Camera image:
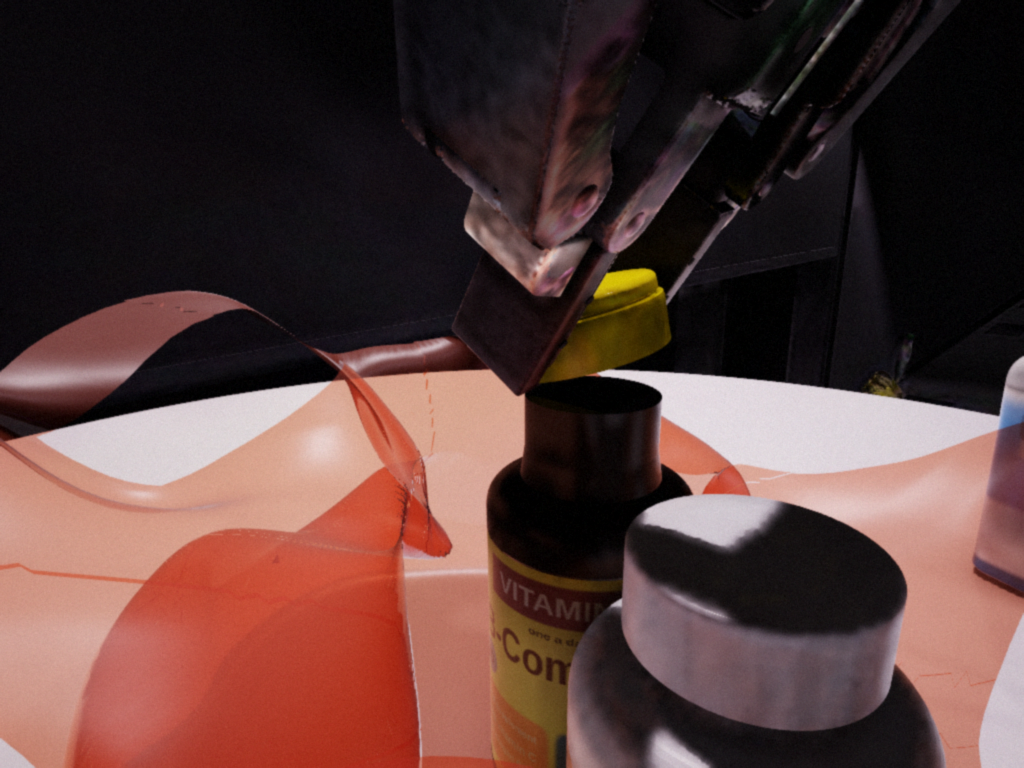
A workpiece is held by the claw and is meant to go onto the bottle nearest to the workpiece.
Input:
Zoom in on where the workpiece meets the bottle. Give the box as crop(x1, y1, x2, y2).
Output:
crop(450, 200, 750, 500)
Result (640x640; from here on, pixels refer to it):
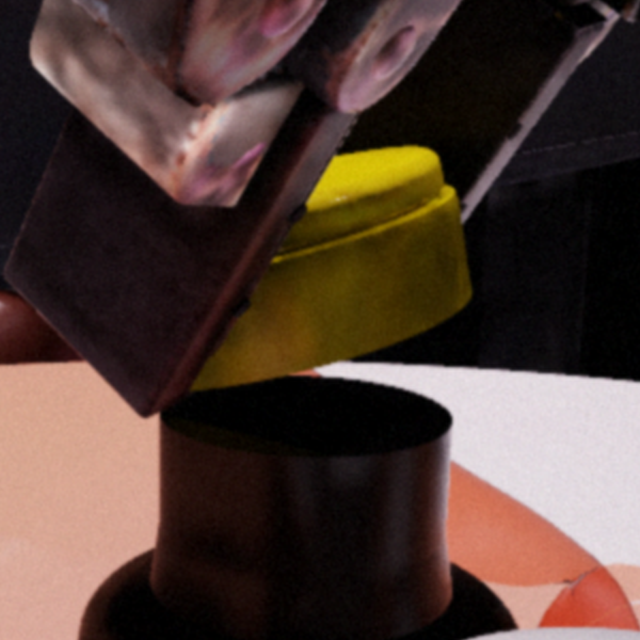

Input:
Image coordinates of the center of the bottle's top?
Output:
(303, 412)

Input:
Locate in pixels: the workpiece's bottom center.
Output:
(283, 330)

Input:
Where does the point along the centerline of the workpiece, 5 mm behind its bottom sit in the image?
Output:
(272, 284)

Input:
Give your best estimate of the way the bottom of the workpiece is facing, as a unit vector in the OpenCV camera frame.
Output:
[0.25, 0.94, 0.23]

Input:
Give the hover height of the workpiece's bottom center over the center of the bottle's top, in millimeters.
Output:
8.9 mm

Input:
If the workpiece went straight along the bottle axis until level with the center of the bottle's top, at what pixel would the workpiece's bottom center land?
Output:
(281, 409)

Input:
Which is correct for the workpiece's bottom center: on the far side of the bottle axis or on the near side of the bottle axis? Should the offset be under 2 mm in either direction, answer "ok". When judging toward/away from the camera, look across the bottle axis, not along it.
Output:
ok

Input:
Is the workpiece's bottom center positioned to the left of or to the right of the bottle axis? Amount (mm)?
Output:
left, 2.4 mm

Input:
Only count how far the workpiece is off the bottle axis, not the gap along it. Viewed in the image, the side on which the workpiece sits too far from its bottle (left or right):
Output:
Left

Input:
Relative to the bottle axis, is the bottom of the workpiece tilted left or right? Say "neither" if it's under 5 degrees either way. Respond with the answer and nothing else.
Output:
right

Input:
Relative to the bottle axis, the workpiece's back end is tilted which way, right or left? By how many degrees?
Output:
left, 14.2 degrees
